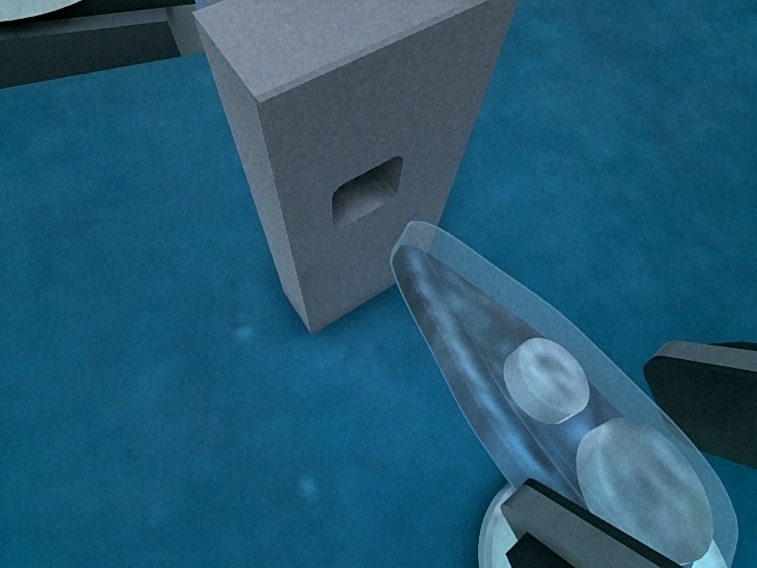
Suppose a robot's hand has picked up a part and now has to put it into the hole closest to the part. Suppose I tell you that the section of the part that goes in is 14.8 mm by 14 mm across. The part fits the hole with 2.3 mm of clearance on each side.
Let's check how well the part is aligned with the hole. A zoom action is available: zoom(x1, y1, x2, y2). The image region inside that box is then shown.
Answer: zoom(180, 80, 580, 480)
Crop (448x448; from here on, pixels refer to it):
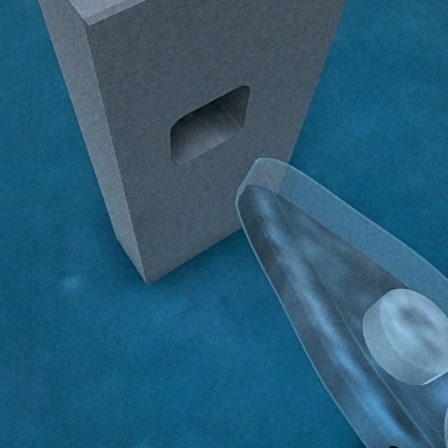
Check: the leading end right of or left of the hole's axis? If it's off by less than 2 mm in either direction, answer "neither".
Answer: neither
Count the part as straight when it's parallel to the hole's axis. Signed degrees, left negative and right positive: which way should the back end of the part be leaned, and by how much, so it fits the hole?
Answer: -4°
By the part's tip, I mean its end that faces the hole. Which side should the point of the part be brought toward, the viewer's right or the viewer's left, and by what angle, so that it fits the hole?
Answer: The viewer's right, 4°
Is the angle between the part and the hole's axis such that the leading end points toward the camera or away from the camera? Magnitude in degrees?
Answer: 0 degrees
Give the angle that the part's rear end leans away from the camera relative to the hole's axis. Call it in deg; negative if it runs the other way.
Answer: 0
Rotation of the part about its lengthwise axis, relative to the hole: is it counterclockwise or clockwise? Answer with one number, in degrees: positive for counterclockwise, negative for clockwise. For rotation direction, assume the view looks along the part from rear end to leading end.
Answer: -25
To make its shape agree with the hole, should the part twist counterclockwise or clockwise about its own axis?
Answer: counterclockwise
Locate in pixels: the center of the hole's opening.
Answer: (209, 127)
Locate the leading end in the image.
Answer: (248, 175)
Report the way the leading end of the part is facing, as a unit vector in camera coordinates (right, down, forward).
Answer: [-0.61, -0.73, 0.29]
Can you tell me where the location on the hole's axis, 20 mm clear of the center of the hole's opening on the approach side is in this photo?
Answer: (265, 199)
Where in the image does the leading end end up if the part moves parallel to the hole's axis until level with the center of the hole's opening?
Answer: (210, 126)
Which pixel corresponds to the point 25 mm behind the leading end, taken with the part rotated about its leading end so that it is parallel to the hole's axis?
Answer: (323, 272)
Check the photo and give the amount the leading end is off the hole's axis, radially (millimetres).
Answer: 0.4
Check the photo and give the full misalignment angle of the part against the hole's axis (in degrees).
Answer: 4
